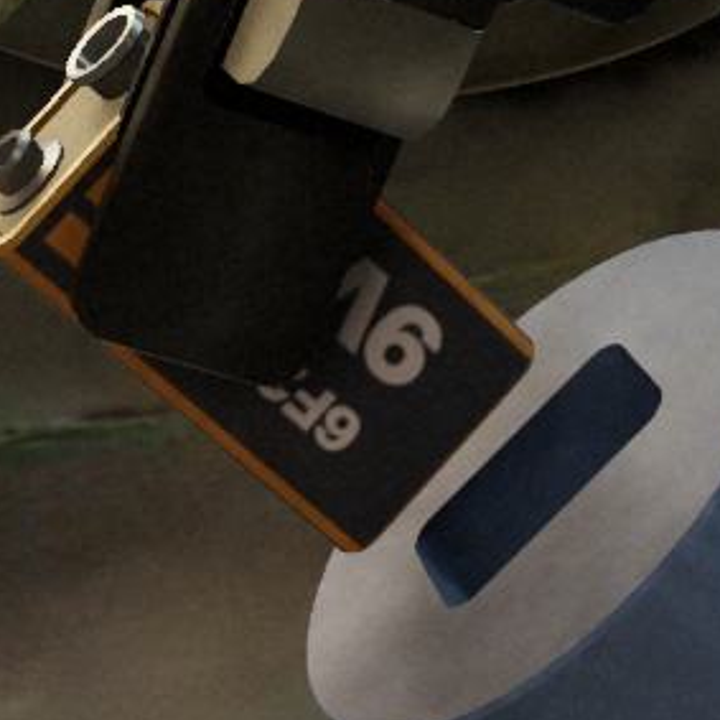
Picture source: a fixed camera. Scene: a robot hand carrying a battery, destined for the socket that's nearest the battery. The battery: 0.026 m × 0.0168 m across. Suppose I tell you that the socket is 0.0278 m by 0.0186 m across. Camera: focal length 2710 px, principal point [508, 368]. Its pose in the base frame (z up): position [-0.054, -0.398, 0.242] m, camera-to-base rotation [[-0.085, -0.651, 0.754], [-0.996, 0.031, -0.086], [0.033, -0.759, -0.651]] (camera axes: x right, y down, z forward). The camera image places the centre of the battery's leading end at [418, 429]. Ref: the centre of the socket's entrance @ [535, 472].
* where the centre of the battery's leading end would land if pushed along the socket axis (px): [486, 491]
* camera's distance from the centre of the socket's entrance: 25.2 cm

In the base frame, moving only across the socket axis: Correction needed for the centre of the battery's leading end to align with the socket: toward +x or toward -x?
-x
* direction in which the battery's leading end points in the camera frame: [0.63, 0.60, 0.50]

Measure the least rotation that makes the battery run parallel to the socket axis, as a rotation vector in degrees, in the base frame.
[-2, 4, -3]

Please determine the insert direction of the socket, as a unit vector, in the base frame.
[-0.16, -0.68, -0.72]

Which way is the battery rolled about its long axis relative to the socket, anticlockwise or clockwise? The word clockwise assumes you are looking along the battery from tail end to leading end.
anticlockwise

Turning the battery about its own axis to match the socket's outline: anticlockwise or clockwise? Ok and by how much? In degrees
7 degrees clockwise
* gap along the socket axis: 9.4 mm

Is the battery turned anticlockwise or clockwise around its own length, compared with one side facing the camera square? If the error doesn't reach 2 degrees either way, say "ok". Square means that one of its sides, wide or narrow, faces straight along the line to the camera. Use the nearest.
ok

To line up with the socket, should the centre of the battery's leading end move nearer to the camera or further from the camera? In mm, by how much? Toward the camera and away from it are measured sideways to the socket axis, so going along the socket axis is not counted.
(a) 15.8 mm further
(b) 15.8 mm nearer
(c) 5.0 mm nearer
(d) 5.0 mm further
c
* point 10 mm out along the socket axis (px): [462, 405]

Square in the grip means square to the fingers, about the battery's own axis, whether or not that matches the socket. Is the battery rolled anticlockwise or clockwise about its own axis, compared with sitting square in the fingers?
anticlockwise

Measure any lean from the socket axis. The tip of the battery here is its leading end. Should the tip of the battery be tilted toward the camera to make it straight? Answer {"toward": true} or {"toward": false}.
{"toward": true}

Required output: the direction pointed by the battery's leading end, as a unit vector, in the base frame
[-0.07, -0.65, -0.75]
